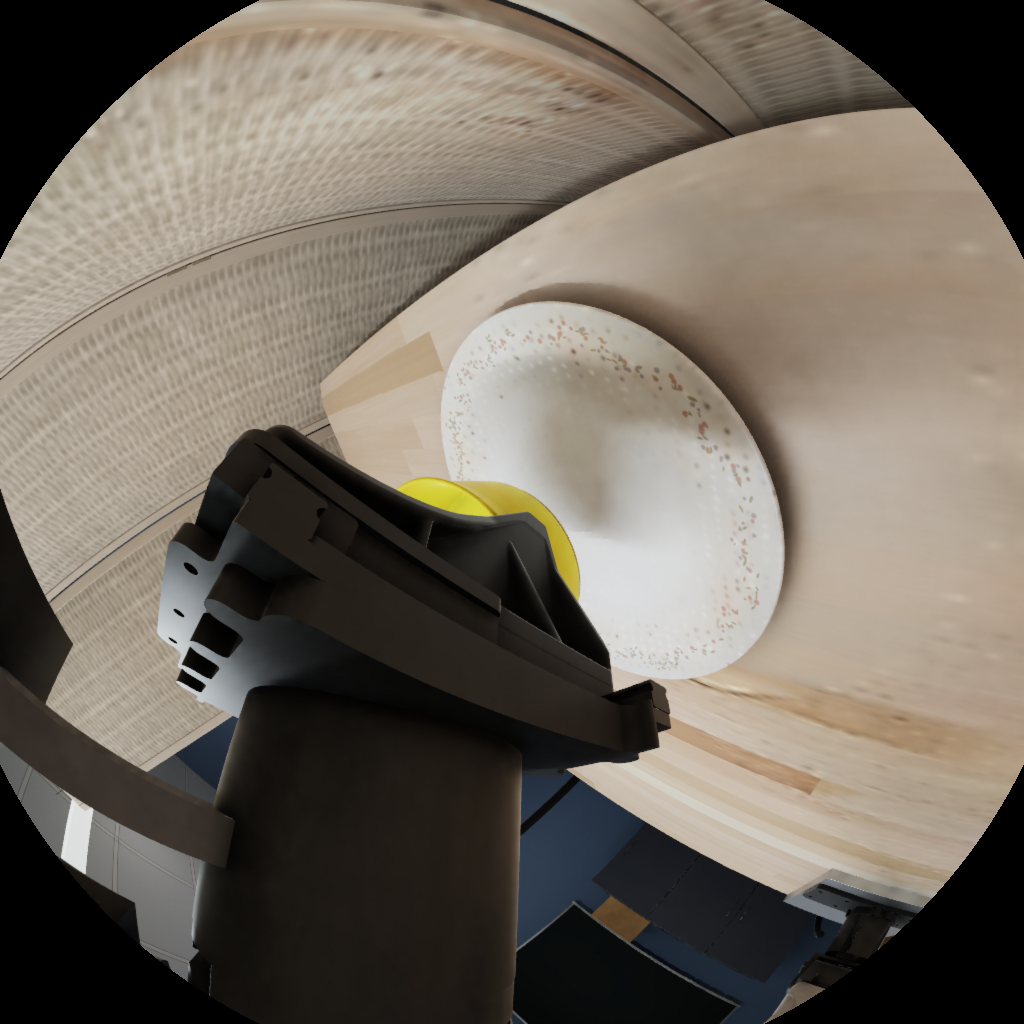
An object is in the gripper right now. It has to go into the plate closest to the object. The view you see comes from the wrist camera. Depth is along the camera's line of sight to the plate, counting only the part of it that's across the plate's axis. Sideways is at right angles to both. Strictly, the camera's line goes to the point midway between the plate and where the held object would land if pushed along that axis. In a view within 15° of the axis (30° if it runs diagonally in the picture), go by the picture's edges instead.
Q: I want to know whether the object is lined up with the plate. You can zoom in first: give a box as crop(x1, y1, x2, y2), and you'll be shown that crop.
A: crop(330, 160, 940, 770)
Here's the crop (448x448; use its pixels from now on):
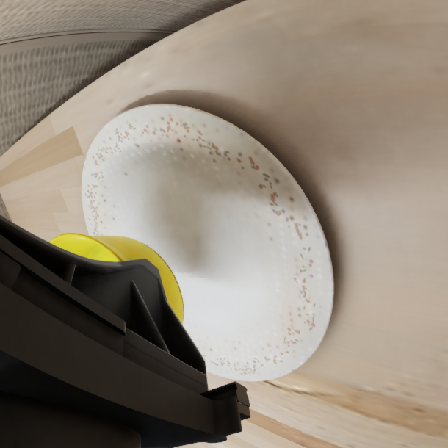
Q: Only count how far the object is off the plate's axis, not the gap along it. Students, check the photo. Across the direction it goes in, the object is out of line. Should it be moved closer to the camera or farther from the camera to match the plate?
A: Closer
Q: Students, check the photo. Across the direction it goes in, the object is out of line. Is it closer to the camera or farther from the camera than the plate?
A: Farther
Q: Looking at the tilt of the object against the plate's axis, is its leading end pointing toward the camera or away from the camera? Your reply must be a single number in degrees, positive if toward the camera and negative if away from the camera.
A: -21
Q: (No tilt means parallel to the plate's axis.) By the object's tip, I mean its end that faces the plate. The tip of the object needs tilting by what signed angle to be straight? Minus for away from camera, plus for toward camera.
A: +21°
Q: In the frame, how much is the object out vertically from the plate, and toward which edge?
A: 3.6 mm, toward the top edge
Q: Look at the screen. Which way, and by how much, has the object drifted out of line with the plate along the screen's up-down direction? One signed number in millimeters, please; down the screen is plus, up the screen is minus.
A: -3.6 mm
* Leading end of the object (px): [129, 298]
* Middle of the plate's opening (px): [175, 269]
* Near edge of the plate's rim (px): [280, 187]
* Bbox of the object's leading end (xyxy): [86, 237, 184, 353]
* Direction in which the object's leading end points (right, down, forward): [0.61, -0.23, 0.76]
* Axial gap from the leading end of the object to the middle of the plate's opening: 48.1 mm
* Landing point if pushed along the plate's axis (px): [171, 267]
